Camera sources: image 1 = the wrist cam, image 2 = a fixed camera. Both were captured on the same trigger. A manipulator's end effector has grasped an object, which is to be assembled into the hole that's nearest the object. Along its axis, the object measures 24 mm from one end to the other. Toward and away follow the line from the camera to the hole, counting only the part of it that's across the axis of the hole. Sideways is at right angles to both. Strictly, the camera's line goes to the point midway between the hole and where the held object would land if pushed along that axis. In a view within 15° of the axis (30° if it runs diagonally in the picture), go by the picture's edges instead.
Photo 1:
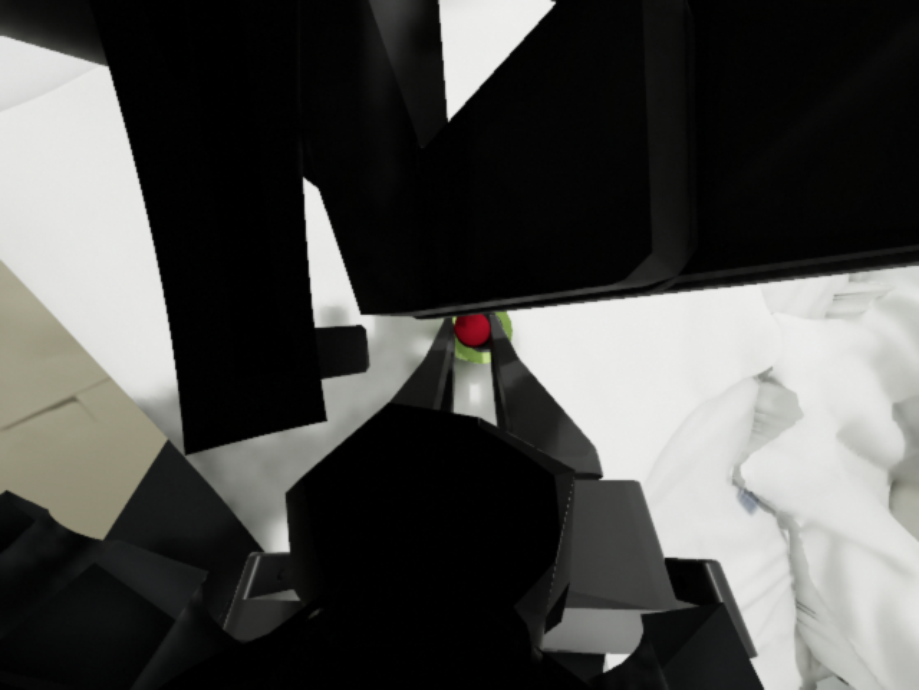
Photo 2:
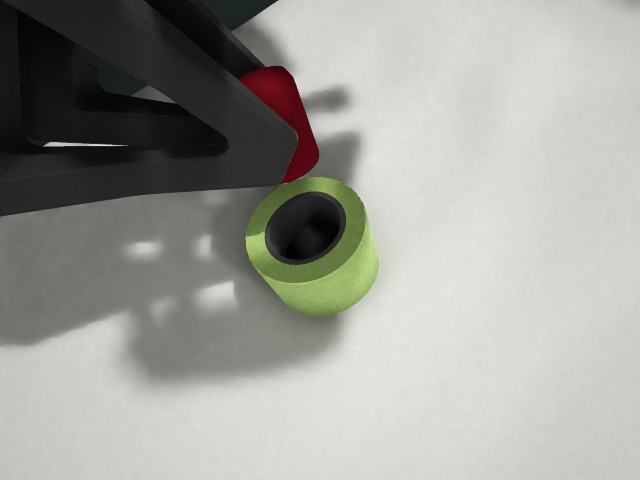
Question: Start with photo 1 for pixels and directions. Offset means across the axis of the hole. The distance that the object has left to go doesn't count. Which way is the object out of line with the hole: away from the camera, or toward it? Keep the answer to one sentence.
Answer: It is out of line toward the camera.
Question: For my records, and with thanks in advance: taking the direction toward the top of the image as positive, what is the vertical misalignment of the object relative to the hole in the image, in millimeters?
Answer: +0.8 mm
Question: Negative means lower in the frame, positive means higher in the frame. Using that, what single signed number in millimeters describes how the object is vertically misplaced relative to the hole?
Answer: +0.8 mm
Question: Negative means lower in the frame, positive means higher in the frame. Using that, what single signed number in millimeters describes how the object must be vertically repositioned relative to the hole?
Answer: -0.8 mm
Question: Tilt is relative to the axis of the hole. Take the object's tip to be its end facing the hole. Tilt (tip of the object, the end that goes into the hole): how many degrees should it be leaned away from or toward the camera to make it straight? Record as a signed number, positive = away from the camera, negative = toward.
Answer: -14°
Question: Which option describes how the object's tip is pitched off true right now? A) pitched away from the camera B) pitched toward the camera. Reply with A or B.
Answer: A
